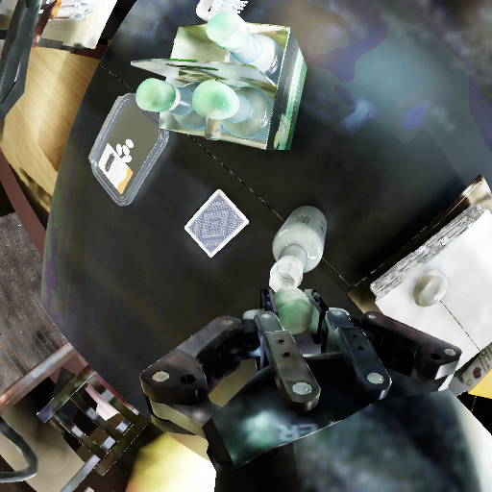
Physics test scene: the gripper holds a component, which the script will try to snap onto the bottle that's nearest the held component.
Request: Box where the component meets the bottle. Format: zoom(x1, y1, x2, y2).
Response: zoom(250, 240, 350, 340)
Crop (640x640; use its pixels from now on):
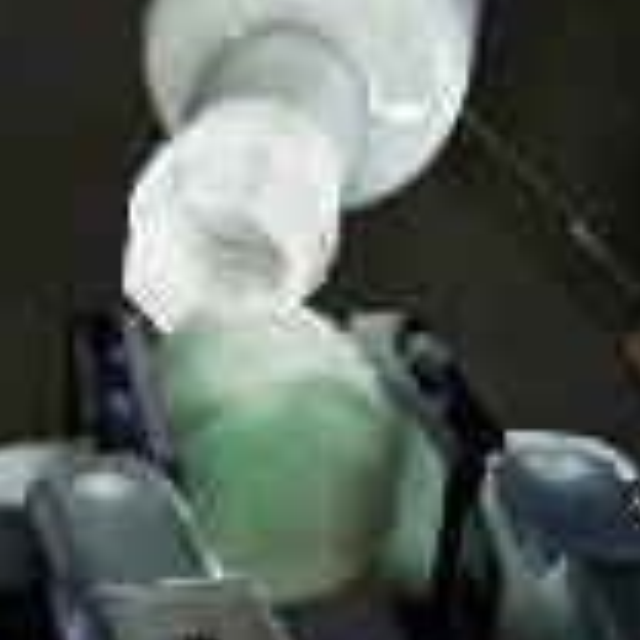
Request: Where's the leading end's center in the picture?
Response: [246, 406]
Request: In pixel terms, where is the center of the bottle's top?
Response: [212, 274]
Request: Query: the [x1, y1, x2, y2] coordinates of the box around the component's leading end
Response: [128, 296, 361, 510]
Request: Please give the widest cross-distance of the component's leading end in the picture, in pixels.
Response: 239
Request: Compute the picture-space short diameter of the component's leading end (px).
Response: 208
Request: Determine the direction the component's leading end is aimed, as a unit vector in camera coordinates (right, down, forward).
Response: [-0.02, -0.22, 0.98]
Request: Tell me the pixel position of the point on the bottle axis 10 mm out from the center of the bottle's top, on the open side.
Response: [192, 319]
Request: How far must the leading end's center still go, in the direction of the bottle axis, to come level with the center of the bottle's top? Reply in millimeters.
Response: 12.4 mm
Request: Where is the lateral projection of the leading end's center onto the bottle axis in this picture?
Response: [187, 330]
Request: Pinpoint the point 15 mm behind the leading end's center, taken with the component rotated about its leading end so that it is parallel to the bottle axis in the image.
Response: [216, 489]
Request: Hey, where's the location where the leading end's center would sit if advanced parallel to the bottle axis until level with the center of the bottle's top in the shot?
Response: [267, 346]
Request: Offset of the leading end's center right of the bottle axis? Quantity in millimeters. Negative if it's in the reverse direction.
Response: 8.6
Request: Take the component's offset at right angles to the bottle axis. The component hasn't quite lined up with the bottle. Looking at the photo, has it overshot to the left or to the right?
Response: It has overshot to the right.
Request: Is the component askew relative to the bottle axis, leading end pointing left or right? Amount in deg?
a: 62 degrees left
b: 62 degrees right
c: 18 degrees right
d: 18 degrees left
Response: d
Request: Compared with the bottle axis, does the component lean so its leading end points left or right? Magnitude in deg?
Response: 18 degrees left
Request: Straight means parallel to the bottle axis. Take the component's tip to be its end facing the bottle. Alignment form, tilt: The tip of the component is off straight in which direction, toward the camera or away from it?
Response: The tip is off straight by 14° away from the camera.
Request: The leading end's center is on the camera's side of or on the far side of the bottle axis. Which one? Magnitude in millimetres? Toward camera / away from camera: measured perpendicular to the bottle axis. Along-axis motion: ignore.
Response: 6.2 mm to the far side
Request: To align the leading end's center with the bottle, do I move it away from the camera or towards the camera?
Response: Towards
